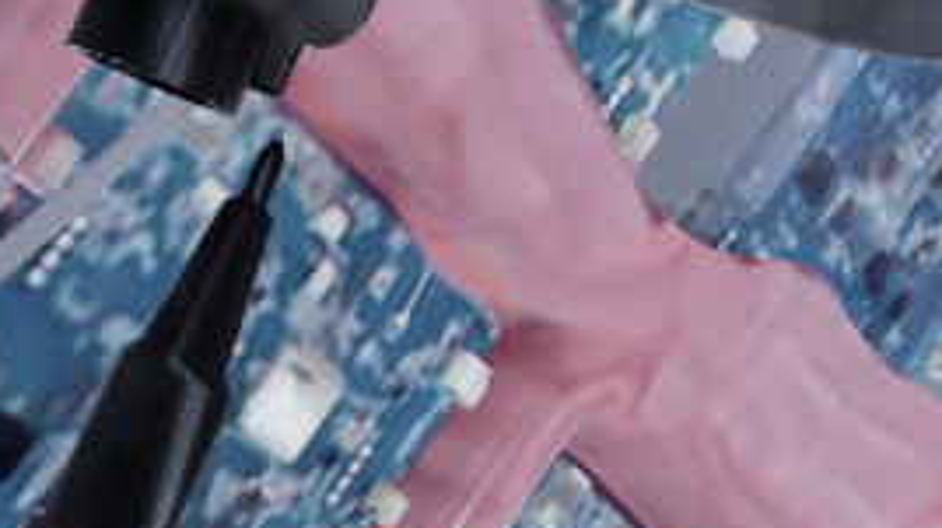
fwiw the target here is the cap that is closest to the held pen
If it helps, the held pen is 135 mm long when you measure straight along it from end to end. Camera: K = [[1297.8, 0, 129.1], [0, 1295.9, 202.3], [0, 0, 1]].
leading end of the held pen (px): (280,139)
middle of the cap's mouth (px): (150,79)
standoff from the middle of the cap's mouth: 0.2 mm
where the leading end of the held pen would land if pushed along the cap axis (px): (281,137)
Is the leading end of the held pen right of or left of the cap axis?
right
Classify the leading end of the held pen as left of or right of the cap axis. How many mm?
8.4 mm right
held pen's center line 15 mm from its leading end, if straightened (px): (179,370)
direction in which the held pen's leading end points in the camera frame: [0.41, -0.91, -0.01]
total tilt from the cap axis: 1°
